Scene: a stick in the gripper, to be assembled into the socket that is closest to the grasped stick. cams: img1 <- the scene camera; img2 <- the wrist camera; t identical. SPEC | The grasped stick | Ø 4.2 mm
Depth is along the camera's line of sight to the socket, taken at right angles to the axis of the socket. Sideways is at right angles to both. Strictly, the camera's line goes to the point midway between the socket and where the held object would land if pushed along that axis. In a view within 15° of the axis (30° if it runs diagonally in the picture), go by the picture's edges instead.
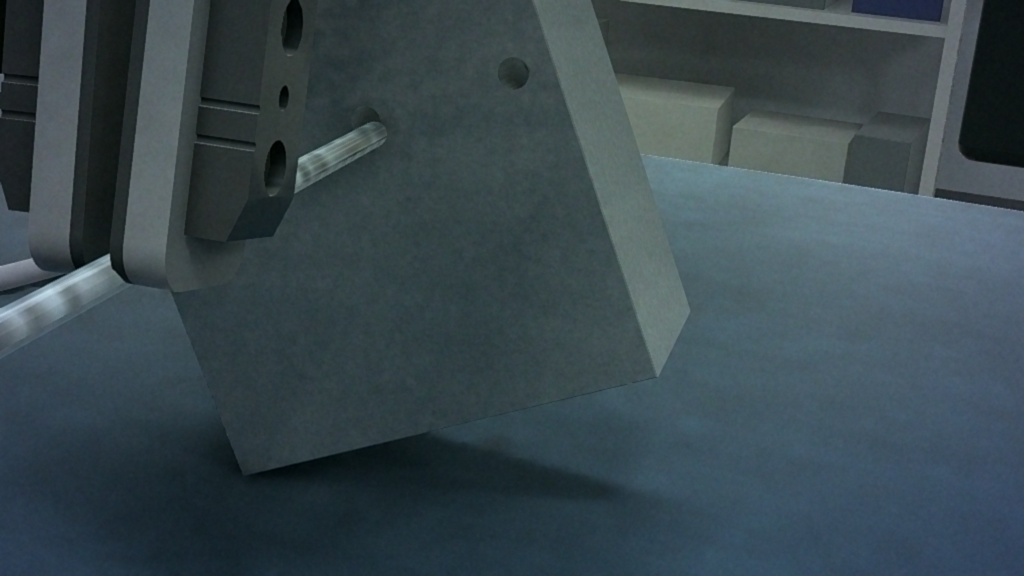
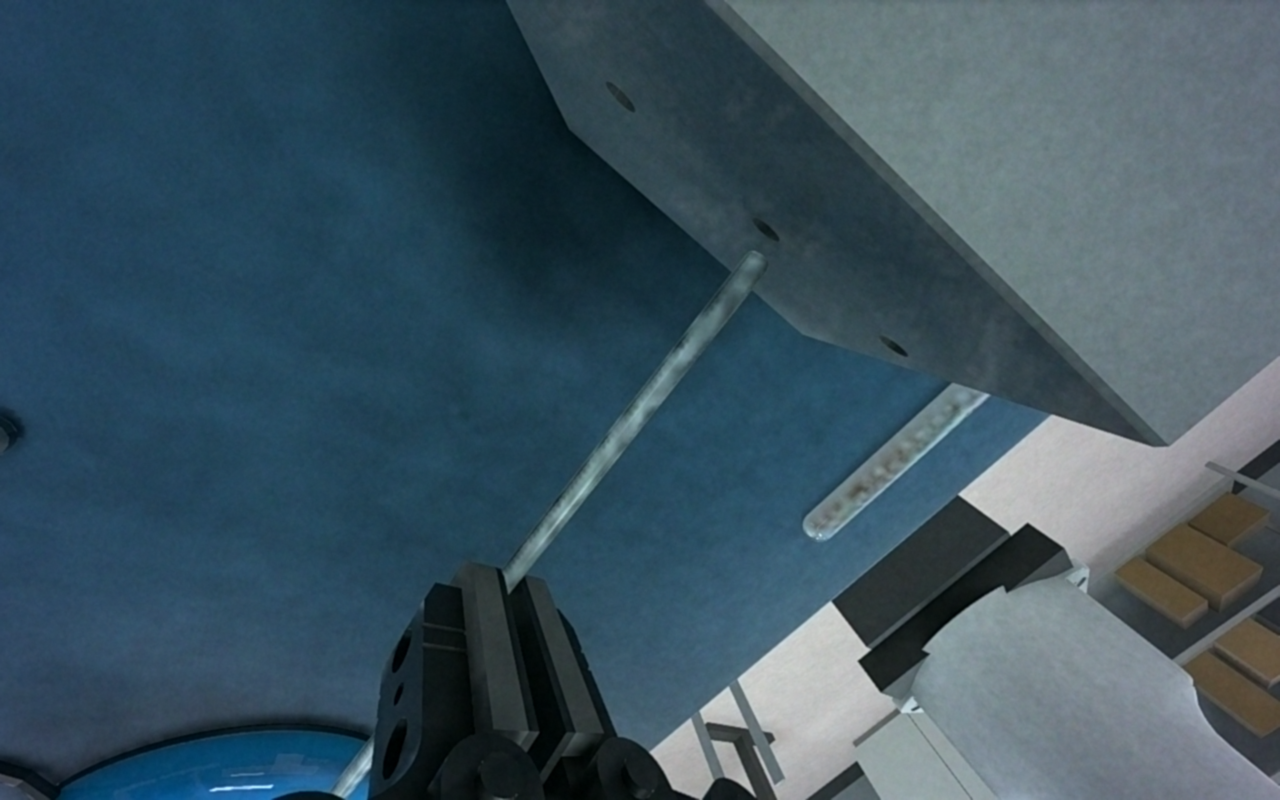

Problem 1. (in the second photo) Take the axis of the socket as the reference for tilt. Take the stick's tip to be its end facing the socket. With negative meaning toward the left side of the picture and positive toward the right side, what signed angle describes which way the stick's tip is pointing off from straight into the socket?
-2°
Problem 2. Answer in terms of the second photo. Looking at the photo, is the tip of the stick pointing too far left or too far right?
It's pointing too far left.
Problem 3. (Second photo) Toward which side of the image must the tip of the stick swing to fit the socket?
Right
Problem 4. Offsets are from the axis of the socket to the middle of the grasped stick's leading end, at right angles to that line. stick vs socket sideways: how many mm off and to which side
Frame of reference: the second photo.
2.2 mm, right
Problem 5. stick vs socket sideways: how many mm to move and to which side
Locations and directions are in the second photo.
2.2 mm, left
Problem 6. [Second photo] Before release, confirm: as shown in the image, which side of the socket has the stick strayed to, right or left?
Right
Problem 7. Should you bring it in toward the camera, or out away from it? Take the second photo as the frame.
In toward the camera
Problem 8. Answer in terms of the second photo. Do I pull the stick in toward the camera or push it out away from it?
Pull it in toward the camera, 2.6 mm.
